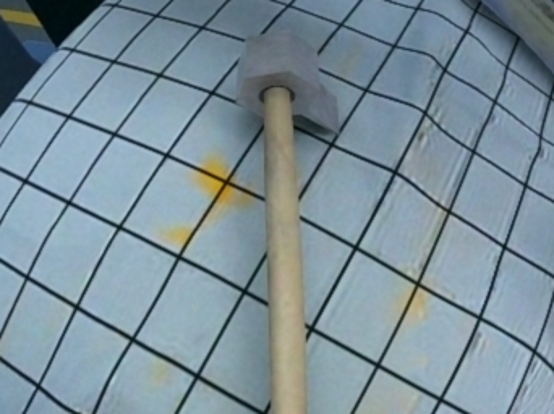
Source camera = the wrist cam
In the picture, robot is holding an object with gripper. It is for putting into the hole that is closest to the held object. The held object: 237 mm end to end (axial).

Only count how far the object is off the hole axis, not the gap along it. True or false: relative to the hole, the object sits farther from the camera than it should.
False

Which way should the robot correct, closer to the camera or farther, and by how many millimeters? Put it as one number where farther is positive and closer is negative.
+3.4 mm
